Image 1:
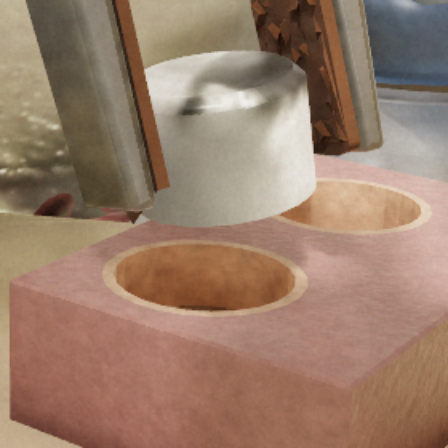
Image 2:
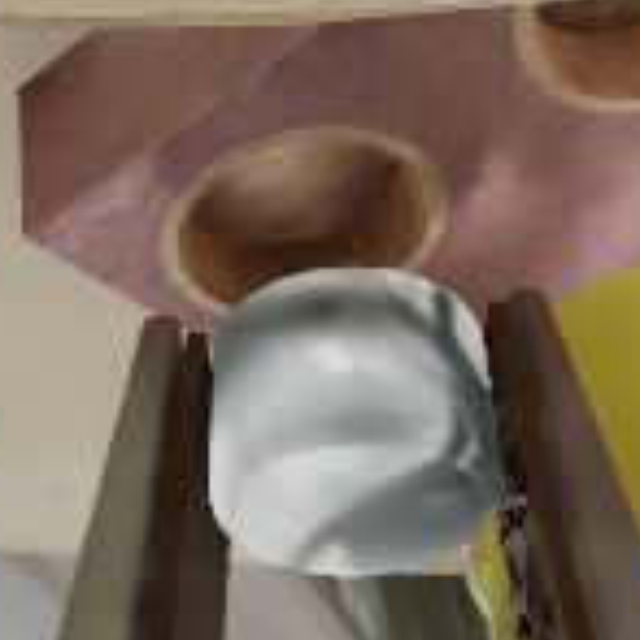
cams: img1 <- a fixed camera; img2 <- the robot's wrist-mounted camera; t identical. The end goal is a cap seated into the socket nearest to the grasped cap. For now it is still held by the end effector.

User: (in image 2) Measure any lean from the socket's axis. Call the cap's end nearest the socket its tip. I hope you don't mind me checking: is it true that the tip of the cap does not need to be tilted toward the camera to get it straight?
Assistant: No
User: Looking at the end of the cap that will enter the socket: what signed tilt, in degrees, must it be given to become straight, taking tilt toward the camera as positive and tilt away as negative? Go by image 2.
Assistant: 2.2°
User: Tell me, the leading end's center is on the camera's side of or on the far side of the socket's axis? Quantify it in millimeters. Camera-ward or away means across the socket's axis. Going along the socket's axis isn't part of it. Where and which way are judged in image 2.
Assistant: Far side, 3 mm
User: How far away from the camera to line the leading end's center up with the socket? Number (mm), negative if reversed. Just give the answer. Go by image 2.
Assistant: -3
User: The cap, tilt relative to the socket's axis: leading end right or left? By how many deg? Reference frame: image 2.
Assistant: Right, 9.2°
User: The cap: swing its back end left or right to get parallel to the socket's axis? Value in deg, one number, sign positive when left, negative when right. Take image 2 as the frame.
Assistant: -9.2
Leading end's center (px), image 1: [224, 191]
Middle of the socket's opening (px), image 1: [204, 275]
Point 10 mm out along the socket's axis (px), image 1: [207, 219]
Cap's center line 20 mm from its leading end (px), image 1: [210, 73]
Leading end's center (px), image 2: [347, 353]
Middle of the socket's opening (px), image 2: [305, 233]
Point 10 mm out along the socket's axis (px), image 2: [322, 298]
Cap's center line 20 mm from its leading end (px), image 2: [357, 516]
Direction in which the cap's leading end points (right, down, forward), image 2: [-0.01, -0.71, 0.71]
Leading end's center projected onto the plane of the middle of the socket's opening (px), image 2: [319, 247]
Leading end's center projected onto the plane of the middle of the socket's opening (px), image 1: [220, 281]
